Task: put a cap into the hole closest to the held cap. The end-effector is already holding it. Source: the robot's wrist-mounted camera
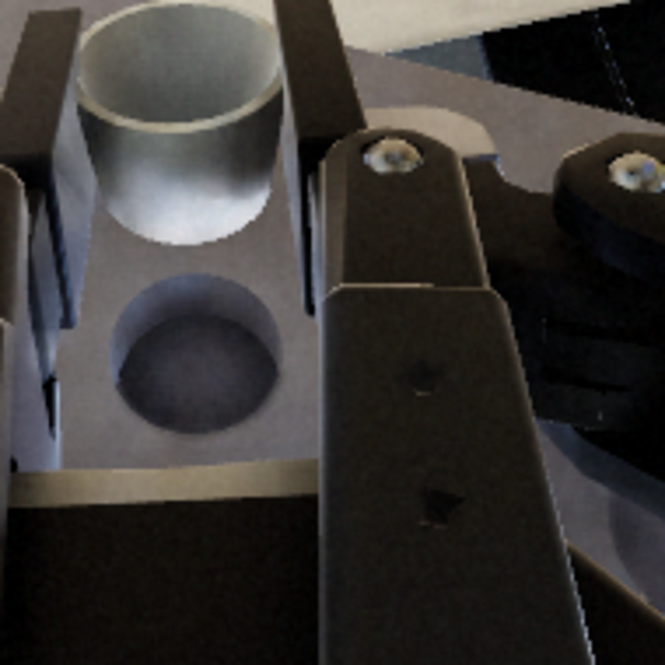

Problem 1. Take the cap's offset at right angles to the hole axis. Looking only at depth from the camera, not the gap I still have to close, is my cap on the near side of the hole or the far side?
It's on the far side.
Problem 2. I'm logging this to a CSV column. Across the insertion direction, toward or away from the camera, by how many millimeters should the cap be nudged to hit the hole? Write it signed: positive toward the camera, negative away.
5.6
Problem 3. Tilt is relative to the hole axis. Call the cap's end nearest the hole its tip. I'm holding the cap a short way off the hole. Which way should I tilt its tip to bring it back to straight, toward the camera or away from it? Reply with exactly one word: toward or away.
away
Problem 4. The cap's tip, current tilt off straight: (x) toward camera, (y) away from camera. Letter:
x
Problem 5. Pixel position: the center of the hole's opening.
[195, 349]
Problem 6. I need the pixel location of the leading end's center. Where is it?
[186, 186]
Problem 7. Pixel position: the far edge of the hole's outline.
[189, 273]
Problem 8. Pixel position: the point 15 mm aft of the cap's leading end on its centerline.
[179, 94]
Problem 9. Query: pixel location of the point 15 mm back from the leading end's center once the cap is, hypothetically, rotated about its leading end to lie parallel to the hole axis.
[181, 110]
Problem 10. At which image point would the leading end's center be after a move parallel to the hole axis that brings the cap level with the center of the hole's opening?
[196, 314]
